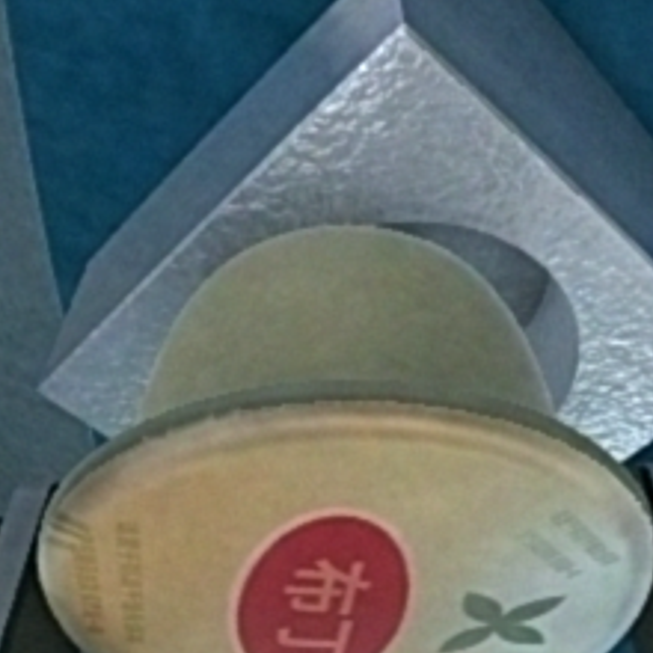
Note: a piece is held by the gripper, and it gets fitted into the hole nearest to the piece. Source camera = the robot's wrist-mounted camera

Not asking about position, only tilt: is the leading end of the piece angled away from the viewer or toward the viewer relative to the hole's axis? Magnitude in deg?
toward, 2 degrees

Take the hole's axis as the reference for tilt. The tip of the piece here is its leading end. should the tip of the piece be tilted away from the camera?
yes

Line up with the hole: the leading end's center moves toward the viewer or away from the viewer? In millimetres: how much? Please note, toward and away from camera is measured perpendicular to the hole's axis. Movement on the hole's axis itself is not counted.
away, 13 mm
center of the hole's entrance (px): [409, 368]
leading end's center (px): [344, 356]
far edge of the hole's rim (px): [411, 484]
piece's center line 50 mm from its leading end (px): [348, 617]
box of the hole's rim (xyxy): [236, 221, 579, 484]
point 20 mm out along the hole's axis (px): [416, 446]
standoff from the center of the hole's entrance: 12 mm
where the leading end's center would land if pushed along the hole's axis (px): [345, 314]
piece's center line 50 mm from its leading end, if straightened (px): [343, 612]
